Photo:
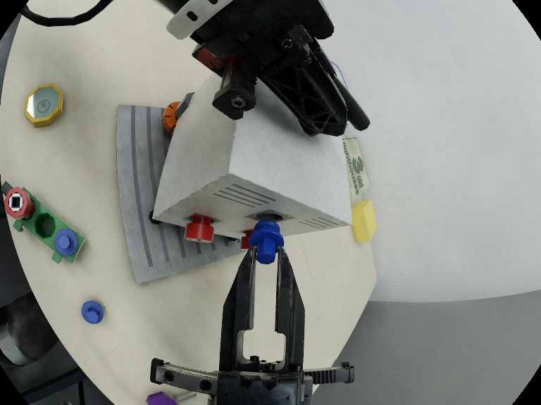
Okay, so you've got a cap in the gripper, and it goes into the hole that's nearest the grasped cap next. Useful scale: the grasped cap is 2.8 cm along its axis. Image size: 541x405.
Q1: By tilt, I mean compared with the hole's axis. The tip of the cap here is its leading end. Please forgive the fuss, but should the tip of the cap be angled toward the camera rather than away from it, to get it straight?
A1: Yes
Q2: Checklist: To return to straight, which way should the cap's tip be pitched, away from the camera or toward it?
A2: The tip should be pitched 34° toward the camera.
